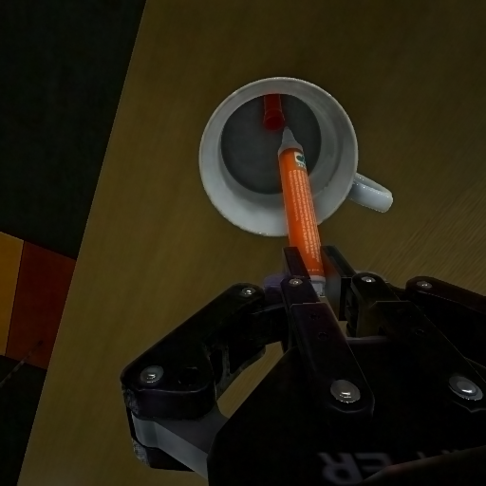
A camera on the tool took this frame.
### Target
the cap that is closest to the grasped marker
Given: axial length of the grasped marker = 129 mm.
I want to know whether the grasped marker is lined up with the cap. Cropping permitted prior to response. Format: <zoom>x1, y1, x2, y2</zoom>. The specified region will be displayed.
<zoom>220, 80, 320, 180</zoom>
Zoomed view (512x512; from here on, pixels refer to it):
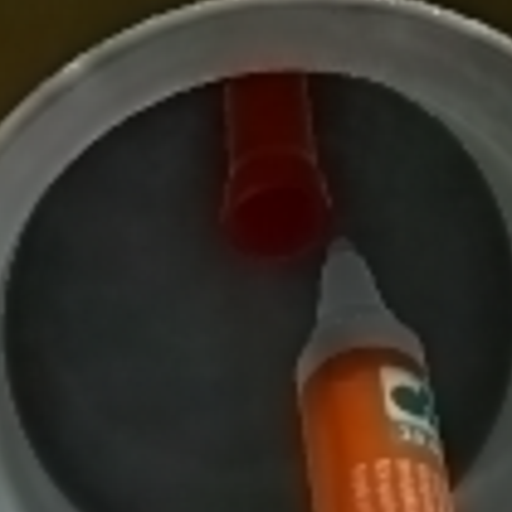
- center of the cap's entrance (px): (277, 221)
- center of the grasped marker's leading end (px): (340, 246)
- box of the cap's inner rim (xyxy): [232, 187, 321, 253]
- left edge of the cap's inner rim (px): (232, 227)
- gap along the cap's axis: 8.6 mm
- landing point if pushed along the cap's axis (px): (335, 200)

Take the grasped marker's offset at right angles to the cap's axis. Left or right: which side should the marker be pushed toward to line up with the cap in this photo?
left

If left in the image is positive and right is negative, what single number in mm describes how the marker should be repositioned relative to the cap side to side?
+8.4 mm

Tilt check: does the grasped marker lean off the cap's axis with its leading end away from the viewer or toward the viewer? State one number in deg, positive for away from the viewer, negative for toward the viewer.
+9

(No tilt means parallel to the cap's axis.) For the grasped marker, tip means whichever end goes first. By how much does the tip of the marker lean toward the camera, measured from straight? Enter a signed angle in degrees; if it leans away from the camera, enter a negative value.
-9°

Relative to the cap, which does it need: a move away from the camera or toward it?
away

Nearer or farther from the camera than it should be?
nearer
